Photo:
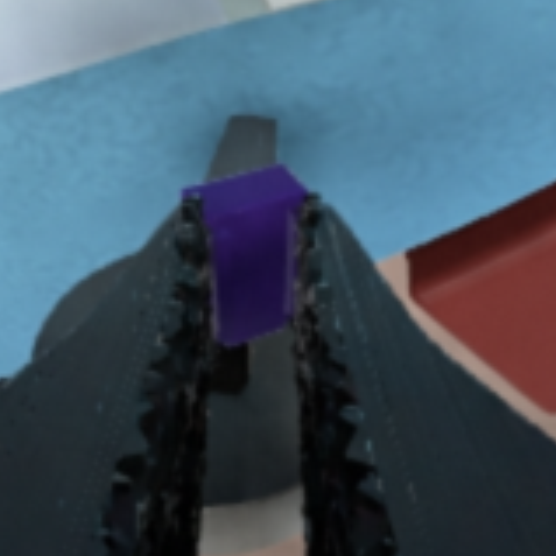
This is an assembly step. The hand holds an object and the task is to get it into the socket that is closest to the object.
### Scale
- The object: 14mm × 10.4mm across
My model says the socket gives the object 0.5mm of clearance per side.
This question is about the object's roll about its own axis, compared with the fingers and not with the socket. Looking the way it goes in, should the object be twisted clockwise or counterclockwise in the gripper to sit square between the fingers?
It should be twisted clockwise in the gripper.
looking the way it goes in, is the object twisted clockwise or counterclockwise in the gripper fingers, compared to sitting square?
counterclockwise
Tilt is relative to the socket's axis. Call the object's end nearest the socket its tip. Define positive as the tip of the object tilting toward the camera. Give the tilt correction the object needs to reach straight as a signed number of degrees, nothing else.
-5.3
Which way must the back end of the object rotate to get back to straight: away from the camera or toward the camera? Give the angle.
Toward the camera, 5.3°
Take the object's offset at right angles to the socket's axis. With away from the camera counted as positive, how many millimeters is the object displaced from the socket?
-2.9 mm
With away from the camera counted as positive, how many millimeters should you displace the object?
2.9 mm
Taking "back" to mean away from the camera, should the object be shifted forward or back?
back
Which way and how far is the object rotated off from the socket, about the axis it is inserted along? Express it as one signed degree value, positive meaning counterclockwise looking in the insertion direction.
+32.9°
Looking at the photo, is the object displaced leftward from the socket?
No
